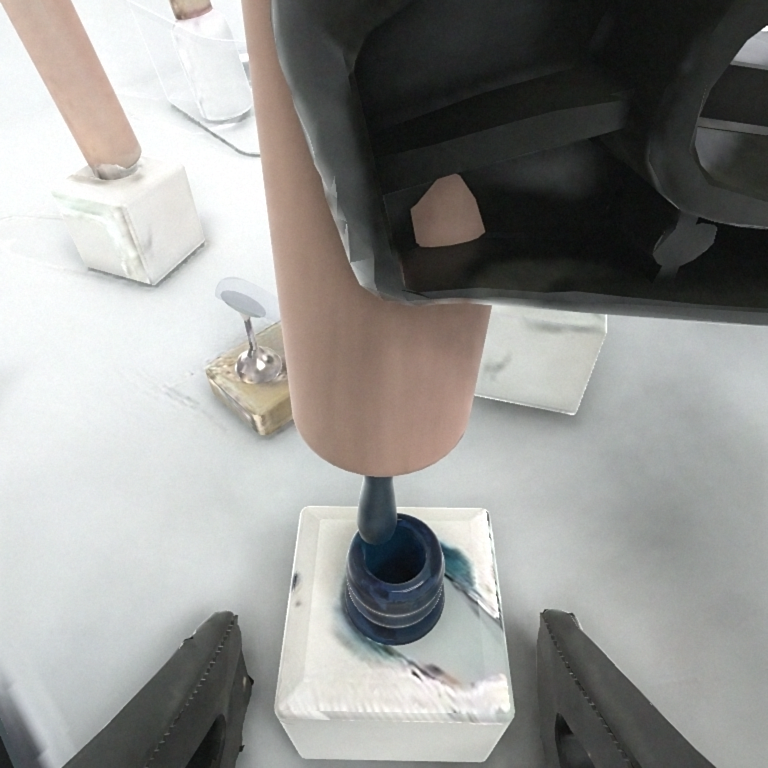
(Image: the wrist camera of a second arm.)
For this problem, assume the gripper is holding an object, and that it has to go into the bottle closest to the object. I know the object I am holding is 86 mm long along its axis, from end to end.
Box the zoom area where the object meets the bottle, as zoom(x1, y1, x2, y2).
zoom(250, 340, 490, 580)
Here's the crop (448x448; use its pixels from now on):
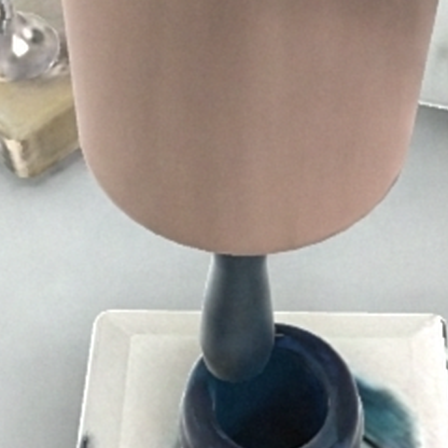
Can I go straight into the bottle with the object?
Not yet. Swing the object's top 2° away from the camera, pivoting on its lower end. Shift the object 2 mm right and 2 mm towards the camera. Then guide it straight in.
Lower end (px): (235, 358)
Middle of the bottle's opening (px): (271, 393)
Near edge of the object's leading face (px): (235, 390)
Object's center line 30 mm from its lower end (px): (247, 44)
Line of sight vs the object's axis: 26°
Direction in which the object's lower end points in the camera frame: [-0.03, 0.66, 0.75]
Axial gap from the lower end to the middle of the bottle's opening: 1 mm
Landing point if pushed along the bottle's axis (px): (236, 366)
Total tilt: 3°
